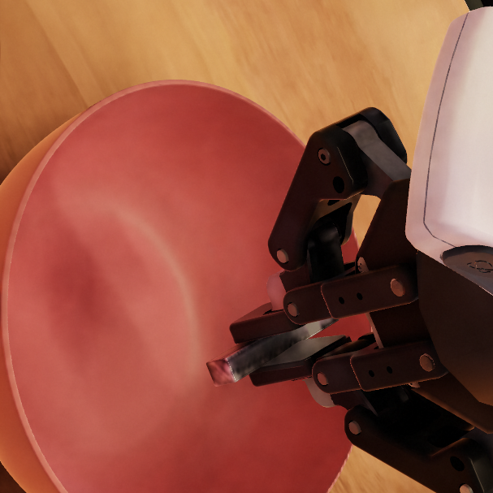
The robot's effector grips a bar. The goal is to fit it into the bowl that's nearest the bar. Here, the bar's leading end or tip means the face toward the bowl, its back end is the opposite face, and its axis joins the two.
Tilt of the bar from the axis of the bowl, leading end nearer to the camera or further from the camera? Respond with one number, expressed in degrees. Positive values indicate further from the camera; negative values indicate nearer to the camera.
1

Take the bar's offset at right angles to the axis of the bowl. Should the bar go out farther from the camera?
No

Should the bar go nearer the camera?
Yes

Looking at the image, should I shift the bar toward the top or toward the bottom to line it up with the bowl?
Shift it toward the top of the image.

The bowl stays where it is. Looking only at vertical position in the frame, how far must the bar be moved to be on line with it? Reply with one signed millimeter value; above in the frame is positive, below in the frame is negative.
+10.0 mm

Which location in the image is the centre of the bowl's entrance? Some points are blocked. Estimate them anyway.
(205, 321)

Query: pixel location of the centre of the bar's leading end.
(262, 343)

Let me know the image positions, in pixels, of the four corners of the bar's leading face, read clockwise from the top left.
(204, 363), (308, 302), (317, 325), (214, 387)

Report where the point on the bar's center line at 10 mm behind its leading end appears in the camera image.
(281, 339)

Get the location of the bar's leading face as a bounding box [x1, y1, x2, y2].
[204, 302, 317, 387]

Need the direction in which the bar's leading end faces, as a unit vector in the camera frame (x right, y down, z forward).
[-0.67, 0.18, 0.72]

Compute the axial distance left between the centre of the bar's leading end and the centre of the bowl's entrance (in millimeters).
3.2 mm

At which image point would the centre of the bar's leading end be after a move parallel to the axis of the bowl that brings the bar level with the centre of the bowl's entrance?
(256, 344)
